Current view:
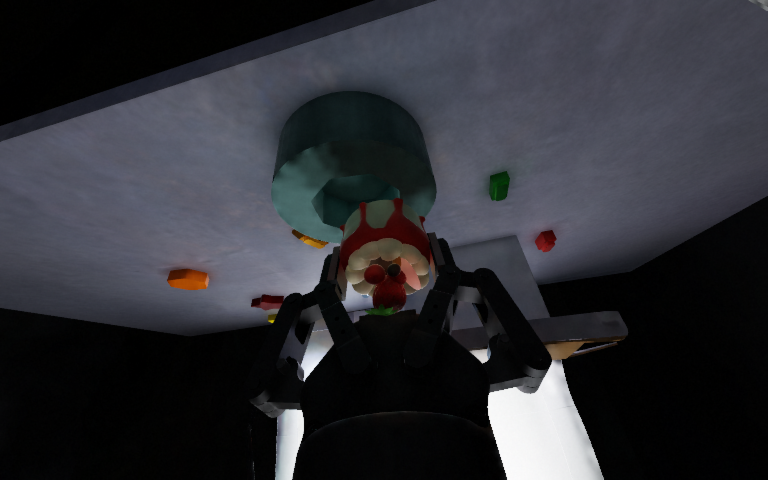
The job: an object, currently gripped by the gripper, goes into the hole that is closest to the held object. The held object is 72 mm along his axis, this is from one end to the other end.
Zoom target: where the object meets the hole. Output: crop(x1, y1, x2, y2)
crop(260, 140, 490, 370)
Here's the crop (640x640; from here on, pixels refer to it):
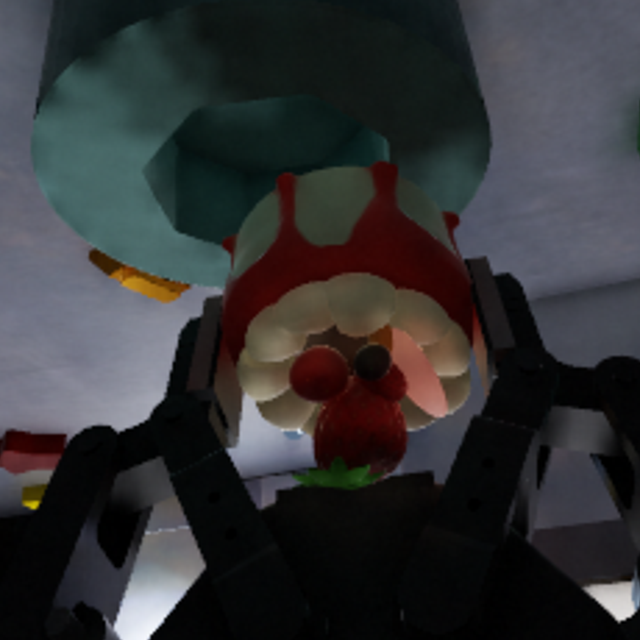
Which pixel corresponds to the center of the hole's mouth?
(270, 185)
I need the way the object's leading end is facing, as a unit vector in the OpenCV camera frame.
[-0.06, -0.67, 0.74]
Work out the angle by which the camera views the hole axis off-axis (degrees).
52.7°
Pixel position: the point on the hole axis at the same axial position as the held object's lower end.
(274, 242)
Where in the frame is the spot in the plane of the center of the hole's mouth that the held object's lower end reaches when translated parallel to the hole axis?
(336, 207)
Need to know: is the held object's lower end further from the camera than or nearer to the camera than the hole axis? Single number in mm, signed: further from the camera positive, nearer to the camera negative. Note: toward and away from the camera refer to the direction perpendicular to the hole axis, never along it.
+13.0
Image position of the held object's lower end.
(342, 261)
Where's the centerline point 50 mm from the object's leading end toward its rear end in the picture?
(354, 400)
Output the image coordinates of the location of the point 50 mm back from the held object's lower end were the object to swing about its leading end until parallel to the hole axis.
(361, 430)
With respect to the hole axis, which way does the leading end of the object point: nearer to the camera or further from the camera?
Further
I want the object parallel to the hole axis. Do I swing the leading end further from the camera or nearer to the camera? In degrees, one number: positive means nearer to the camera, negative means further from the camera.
+18.3
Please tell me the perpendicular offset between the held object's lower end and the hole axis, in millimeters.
22.7 mm
